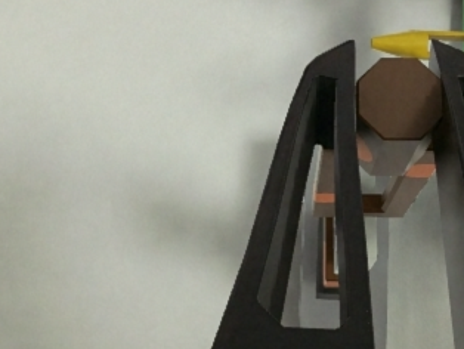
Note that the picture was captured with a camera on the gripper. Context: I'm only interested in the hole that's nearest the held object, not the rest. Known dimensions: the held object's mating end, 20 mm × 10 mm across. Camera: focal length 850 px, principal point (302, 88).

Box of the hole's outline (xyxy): [315, 211, 370, 301]
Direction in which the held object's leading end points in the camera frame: [-0.02, 0.34, 0.94]
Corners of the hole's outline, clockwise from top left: (318, 211), (370, 213), (368, 301), (315, 299)
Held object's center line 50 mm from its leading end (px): (354, 216)

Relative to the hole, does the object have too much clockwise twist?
No.

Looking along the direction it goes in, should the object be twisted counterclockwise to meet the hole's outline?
No.

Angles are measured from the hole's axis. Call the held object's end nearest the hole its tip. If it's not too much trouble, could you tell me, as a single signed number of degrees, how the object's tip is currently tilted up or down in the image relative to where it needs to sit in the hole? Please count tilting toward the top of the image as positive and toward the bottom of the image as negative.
-10°

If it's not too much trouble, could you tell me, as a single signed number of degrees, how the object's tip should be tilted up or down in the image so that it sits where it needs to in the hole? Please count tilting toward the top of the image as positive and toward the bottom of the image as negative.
+10°

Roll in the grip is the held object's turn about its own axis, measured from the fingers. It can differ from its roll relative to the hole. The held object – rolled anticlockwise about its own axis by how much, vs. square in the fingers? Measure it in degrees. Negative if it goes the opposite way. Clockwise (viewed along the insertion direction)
1
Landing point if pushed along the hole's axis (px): (338, 250)
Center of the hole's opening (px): (343, 256)

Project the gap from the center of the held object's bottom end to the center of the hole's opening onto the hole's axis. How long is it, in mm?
Can't tell exactly from nearly end-on: probably 0 to 20 mm. A look from the side would help.
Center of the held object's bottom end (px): (340, 251)

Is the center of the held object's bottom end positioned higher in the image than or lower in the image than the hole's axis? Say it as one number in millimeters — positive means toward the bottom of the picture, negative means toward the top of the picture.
-2

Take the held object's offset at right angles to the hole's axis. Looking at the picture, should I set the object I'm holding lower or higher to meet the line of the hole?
lower
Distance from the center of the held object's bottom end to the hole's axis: 2 mm
